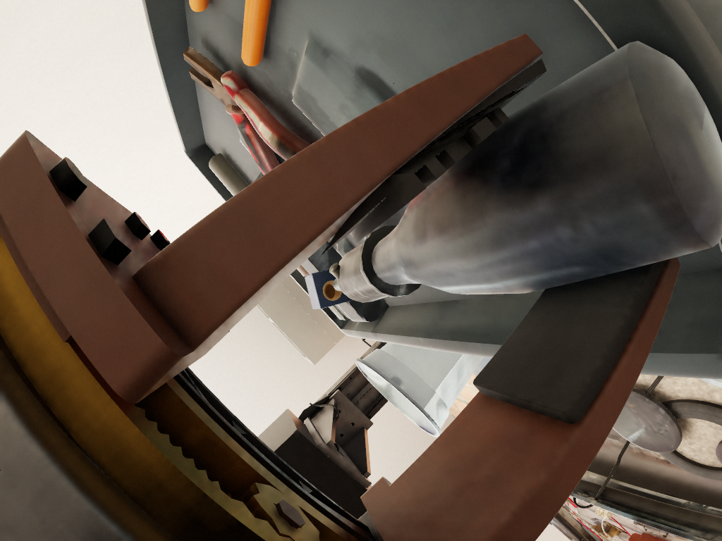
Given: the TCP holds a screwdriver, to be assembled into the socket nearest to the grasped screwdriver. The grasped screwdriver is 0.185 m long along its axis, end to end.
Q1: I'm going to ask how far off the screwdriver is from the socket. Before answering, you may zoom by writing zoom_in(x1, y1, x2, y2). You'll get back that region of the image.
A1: zoom_in(290, 230, 390, 330)
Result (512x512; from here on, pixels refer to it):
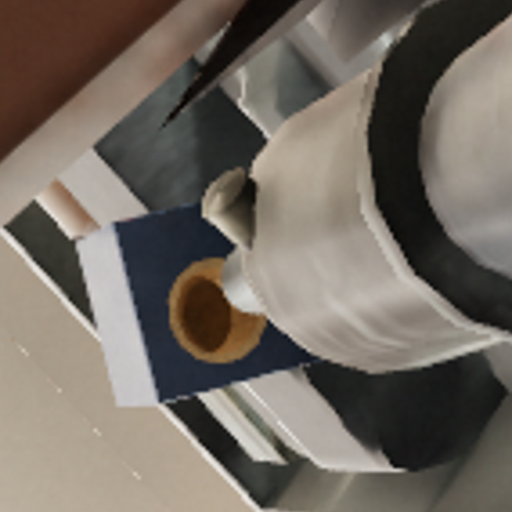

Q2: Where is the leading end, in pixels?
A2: (253, 279)

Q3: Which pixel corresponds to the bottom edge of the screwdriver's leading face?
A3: (253, 314)

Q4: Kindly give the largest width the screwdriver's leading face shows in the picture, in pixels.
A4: 71 px

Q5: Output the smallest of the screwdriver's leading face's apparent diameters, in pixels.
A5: 66 px

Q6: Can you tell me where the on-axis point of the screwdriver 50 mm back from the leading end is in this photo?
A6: (405, 222)

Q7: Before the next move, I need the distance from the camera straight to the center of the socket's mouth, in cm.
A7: 20.5 cm

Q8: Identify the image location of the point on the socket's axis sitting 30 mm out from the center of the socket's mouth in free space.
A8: (292, 292)

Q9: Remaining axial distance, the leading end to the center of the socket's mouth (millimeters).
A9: Hard to tell when looking along the axis: roughly 0 to 8 mm. A side view would help.

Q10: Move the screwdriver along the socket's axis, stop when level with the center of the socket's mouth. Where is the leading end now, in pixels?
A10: (252, 279)

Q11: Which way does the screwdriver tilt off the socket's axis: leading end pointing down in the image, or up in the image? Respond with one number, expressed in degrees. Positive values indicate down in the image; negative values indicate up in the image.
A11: +1

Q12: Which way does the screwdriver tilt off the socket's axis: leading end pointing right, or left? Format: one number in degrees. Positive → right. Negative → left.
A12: 0

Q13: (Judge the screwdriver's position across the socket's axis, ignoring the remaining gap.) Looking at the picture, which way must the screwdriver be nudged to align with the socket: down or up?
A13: Down

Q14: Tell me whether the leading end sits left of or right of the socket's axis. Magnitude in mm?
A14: Right, 4 mm

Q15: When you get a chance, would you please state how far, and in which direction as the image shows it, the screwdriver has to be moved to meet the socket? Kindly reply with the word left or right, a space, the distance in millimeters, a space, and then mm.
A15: left 4 mm
